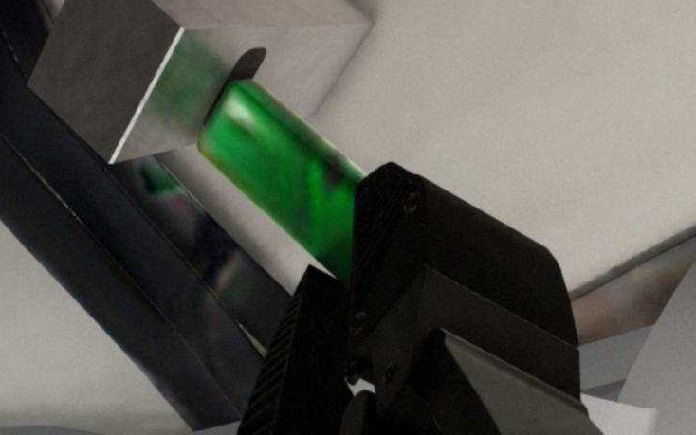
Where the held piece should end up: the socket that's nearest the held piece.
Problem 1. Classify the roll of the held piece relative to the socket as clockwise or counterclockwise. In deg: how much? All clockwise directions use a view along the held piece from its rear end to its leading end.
1 deg counterclockwise

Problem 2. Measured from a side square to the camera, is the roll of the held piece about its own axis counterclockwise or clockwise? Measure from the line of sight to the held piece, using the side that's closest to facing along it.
Counterclockwise

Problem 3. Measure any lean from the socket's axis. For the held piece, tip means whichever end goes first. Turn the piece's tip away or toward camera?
toward

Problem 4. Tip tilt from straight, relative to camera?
2° away from the camera.

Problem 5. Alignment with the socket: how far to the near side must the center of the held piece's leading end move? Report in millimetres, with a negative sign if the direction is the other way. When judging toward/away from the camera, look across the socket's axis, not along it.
1

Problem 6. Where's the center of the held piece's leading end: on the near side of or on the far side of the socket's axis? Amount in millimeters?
1 mm to the far side
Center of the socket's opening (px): [234, 87]
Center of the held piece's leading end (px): [220, 110]
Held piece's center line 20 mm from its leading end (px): [276, 161]
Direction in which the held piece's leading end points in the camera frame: [-0.72, -0.65, 0.25]
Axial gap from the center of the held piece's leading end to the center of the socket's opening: 0 mm
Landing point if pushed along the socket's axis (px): [218, 109]
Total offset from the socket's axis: 7 mm
